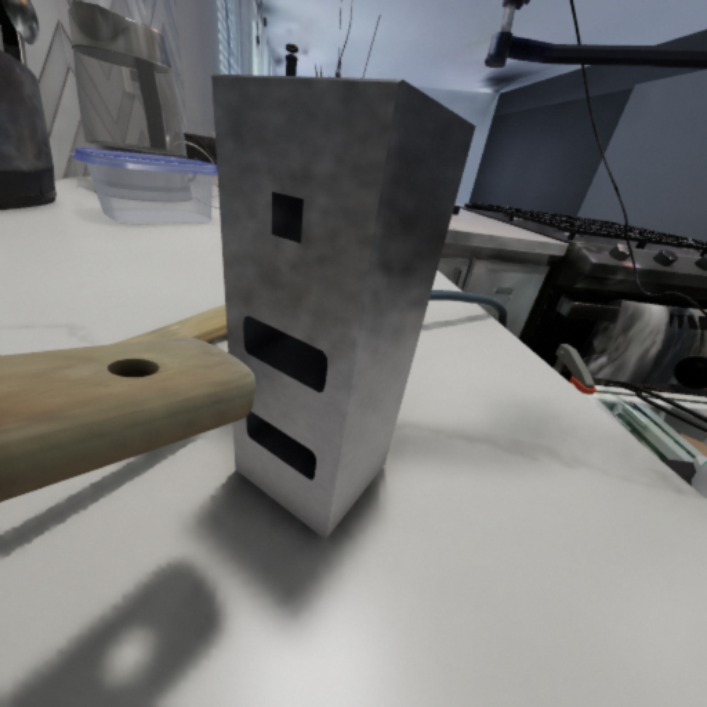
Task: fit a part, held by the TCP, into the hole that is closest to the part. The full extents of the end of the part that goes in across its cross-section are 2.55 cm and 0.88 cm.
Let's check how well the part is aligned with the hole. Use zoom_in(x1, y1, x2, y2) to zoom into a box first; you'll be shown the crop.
zoom_in(10, 120, 410, 520)
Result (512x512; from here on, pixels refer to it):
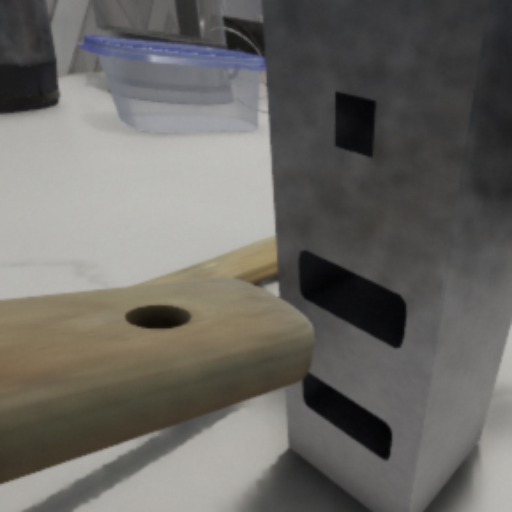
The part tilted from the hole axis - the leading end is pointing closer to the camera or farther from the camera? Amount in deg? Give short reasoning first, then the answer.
If it were straight, the part would be seen about 60° from end-on
It's seen about 56° from end-on
Its rear end leans 60 - 56 = 4° closer to the camera, so its leading end points farther from the camera
So: farther, 4°
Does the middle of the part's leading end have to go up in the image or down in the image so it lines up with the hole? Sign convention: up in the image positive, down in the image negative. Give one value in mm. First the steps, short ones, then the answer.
Leading end at (283, 319), hole at (348, 297)
Gap along the axis ≈ 14.8 mm
Pushed straight in, it lands at (345, 290)
Its miss has a component of 8.0 px up in the image
Scale that way ≈ 5.07 px/mm
Offset = 8.0 / 5.07 = 1.6 mm
So: -1.6
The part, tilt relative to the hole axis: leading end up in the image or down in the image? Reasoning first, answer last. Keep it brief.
Leading end at (283, 319)
20 mm back along its center line: (152, 346)
If it were straight, that would be at (160, 376)
The difference has a component of 30.4 px up in the image
At about 7.56 px/mm, that's 30.4 / 7.56 = 4.0 mm
Its rear end leans asin(4.0 / 20) = 12° that way, so its leading end points down in the image
So: down
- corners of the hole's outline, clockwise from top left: (298, 246), (408, 298), (402, 352), (299, 296)
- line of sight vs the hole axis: 51°
